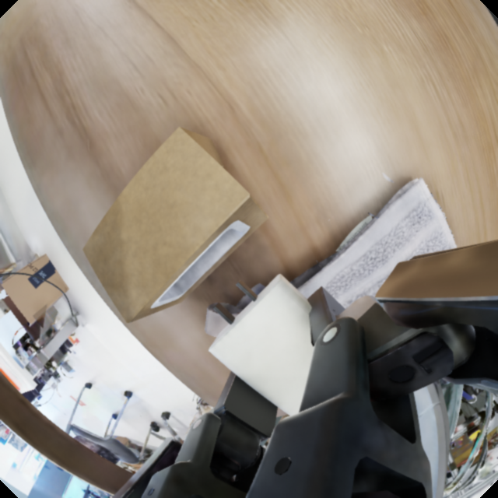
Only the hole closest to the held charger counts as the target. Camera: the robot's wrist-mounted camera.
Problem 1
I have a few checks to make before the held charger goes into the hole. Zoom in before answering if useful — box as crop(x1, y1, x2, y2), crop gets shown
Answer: crop(110, 180, 350, 420)
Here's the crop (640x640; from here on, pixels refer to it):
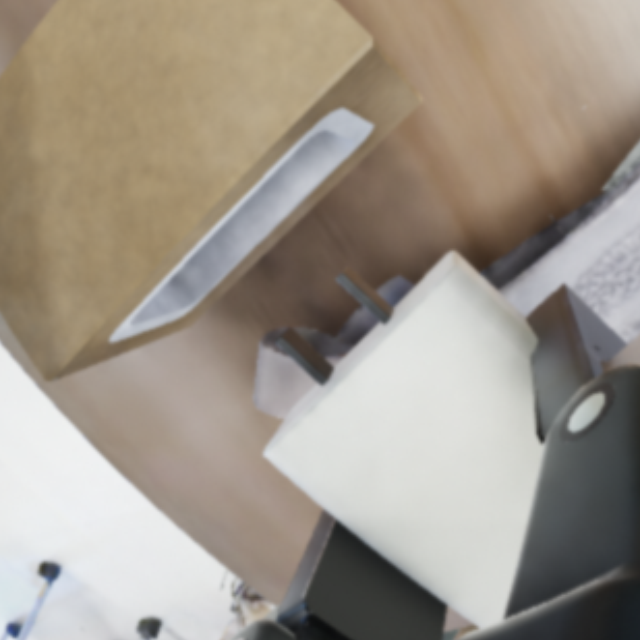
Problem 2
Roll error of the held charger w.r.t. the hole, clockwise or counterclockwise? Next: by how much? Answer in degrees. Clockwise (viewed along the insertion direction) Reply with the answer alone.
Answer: clockwise, 2.3 degrees
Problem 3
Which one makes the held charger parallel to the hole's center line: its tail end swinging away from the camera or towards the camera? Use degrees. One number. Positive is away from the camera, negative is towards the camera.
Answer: -3.7
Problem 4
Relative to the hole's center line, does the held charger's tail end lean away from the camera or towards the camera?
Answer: away
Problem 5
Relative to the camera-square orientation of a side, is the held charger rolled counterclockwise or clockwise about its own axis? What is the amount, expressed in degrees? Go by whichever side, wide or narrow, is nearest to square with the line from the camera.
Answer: counterclockwise, 17.0 degrees
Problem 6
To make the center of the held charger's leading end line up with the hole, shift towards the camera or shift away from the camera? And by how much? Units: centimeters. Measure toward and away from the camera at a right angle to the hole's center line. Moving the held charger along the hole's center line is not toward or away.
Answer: towards, 0.17 cm
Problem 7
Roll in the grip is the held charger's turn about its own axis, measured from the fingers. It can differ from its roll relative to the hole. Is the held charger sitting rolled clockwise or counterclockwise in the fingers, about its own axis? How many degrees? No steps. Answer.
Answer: clockwise, 8.7 degrees
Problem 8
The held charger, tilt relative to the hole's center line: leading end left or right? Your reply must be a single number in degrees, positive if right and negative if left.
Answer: -5.0
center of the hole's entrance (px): (243, 231)
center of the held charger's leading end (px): (311, 303)
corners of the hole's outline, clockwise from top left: (318, 127), (358, 142), (192, 305), (122, 329)
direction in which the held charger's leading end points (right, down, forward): [-0.72, -0.69, 0.07]
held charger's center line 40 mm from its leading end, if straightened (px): (500, 506)
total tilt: 6.2 degrees
